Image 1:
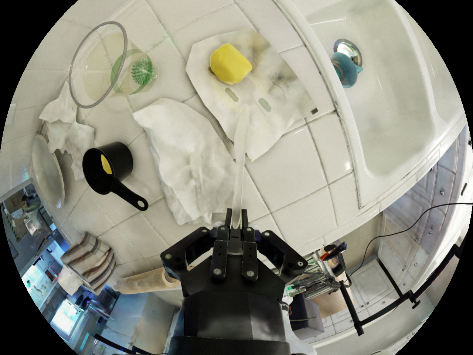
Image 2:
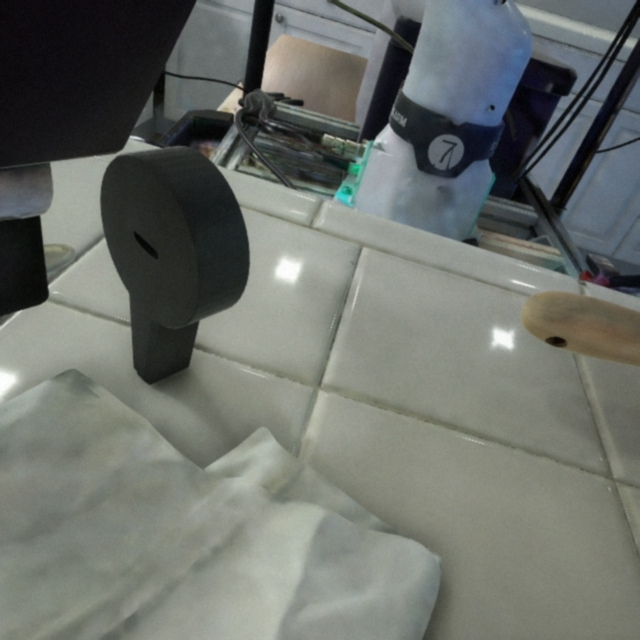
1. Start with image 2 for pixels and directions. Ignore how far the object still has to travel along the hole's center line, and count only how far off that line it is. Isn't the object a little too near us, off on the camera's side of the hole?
Yes
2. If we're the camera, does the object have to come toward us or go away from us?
away from us
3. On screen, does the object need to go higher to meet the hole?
No
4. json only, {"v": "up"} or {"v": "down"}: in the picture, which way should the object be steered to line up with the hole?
{"v": "down"}
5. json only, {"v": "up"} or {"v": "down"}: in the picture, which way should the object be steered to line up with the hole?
{"v": "down"}
